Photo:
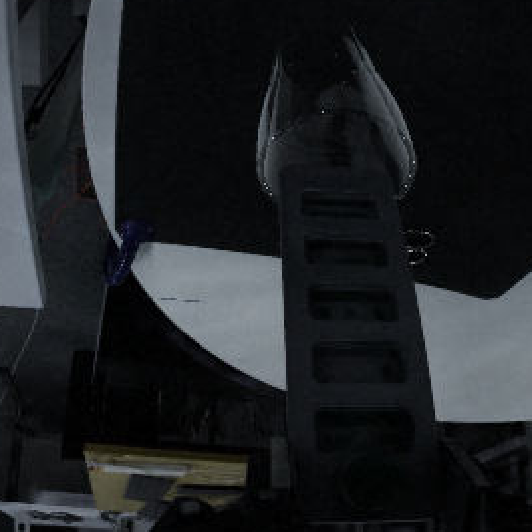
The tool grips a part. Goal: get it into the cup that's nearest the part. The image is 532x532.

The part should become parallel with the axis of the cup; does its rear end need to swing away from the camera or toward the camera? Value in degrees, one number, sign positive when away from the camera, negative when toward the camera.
1
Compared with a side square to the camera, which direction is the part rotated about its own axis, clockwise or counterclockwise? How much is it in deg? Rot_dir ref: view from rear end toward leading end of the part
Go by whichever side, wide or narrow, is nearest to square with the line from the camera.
14° clockwise
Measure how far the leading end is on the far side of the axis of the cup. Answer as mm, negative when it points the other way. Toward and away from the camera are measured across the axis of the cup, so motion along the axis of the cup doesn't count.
-18.5
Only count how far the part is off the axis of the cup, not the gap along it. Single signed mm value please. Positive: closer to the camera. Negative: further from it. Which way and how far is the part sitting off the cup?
18.5
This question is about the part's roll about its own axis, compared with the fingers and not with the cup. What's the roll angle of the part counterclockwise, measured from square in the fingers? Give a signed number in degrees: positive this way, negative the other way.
-3
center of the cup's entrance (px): [337, 171]
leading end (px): [333, 168]
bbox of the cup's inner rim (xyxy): [263, 115, 409, 218]
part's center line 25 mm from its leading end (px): [339, 208]
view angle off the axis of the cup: 44°
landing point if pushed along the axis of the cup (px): [329, 144]
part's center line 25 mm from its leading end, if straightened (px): [339, 209]
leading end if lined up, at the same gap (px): [340, 196]
